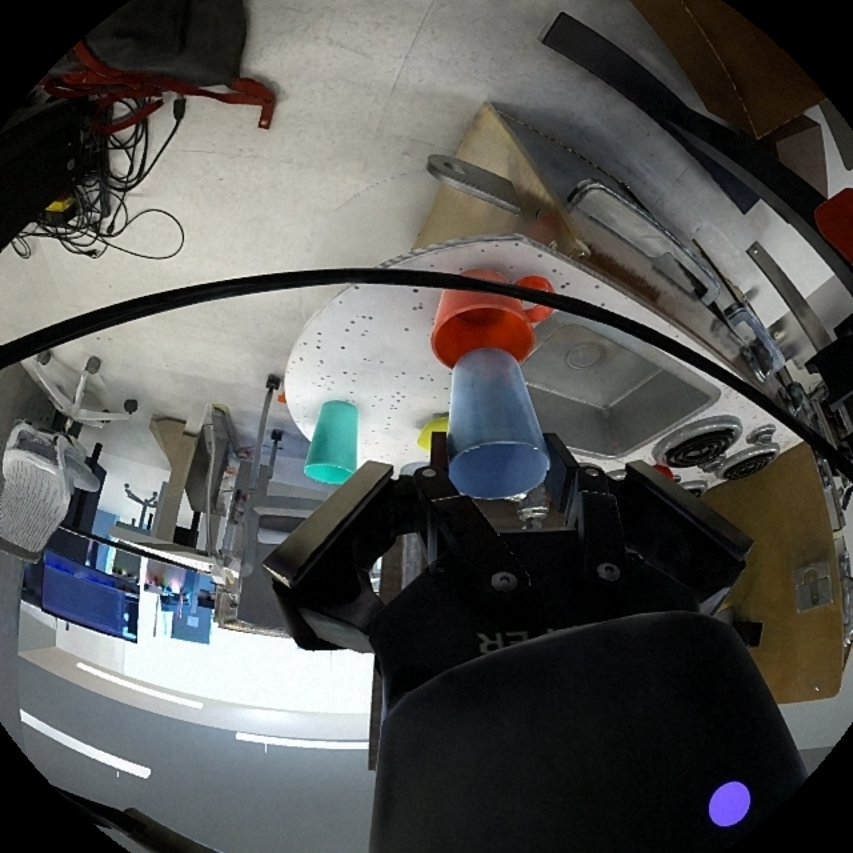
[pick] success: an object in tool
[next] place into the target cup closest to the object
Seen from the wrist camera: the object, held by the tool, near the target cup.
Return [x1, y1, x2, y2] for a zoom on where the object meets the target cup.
[300, 270, 580, 550]
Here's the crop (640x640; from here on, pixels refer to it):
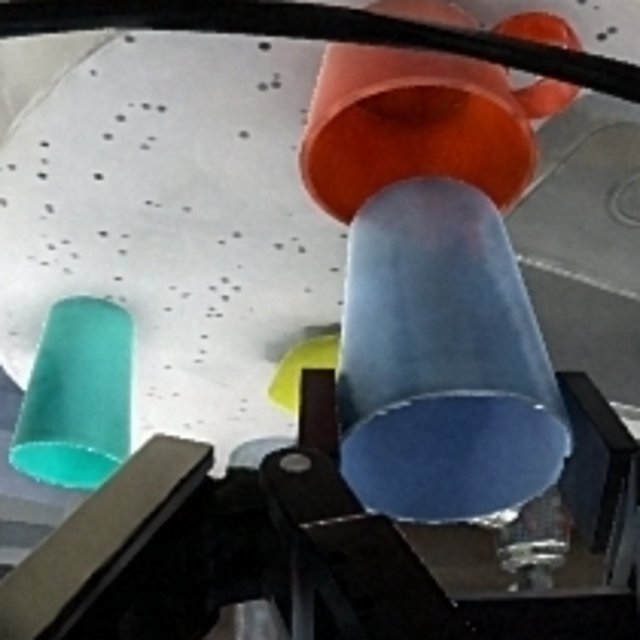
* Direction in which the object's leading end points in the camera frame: [0.03, -0.78, 0.62]
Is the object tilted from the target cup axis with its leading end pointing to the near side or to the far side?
Far side
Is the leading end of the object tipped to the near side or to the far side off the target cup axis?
Far side
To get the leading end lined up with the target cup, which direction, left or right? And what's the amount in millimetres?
0.1 mm left
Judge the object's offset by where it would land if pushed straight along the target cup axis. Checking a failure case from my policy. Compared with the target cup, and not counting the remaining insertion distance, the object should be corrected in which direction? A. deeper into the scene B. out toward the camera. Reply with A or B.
B
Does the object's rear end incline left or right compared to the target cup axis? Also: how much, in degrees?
2 deg right
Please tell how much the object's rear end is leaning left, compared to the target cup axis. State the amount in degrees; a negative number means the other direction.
-2
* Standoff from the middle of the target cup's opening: 11.9 mm
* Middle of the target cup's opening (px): (419,168)
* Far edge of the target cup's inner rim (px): (425,234)
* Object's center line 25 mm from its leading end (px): (435,310)
